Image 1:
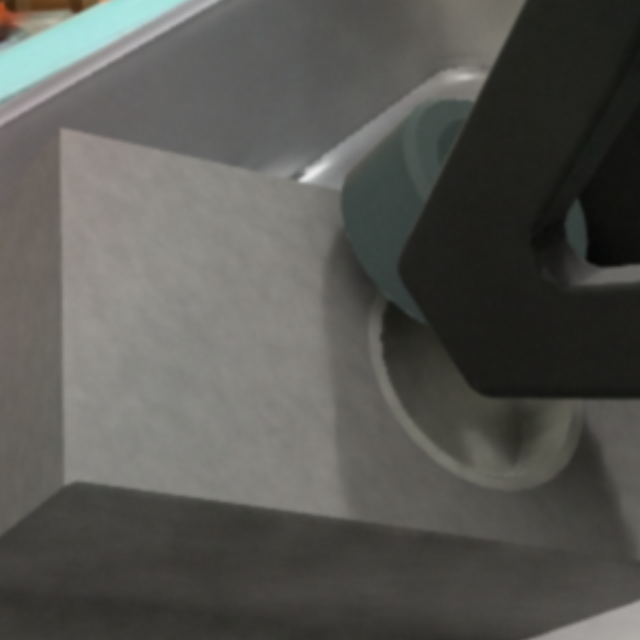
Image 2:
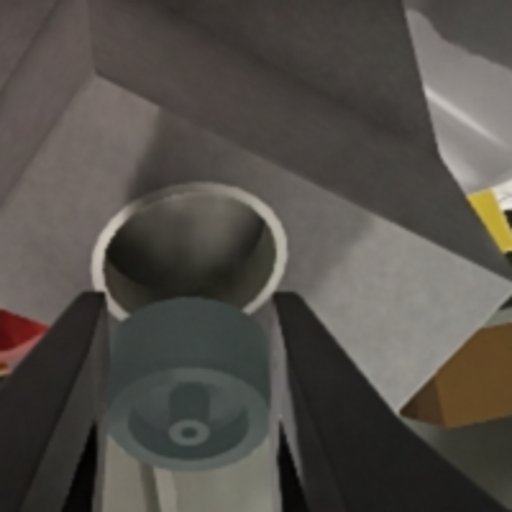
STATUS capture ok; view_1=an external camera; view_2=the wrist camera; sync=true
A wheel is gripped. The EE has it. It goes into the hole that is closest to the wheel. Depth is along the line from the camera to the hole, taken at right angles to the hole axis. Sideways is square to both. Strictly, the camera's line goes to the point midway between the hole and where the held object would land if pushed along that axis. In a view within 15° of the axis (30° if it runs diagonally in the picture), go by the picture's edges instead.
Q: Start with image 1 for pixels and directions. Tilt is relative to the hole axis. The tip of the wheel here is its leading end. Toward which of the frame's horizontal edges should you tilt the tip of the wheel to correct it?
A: Toward the top edge
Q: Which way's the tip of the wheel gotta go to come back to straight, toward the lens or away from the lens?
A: Away
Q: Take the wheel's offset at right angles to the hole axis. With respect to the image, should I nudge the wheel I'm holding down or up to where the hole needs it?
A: down
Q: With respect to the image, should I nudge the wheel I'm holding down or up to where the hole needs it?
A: down
